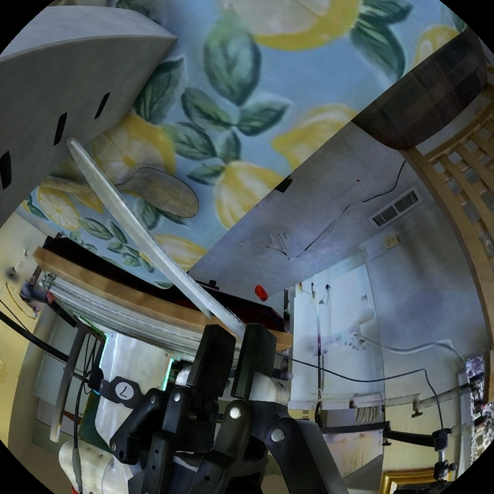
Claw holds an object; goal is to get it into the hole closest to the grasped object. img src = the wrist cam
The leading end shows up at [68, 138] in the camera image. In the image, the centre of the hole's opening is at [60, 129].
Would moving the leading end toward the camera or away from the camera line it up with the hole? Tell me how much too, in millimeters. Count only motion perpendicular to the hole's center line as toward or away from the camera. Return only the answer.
Toward, 7.0 mm
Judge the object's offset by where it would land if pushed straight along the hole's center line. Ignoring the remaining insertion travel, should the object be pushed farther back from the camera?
No.
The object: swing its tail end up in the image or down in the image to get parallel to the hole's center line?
Up
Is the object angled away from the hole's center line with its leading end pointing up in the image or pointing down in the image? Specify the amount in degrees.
Up, 14 degrees
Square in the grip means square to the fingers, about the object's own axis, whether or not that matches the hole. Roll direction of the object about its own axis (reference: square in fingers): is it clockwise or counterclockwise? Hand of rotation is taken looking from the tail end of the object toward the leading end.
Counterclockwise
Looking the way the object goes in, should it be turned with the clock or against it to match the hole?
With it
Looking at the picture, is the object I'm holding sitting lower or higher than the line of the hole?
lower
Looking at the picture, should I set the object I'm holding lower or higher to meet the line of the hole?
higher
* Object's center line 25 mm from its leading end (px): [98, 181]
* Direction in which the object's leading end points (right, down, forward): [-0.55, -0.72, -0.43]
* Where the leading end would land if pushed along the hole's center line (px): [64, 135]
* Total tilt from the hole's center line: 14 degrees
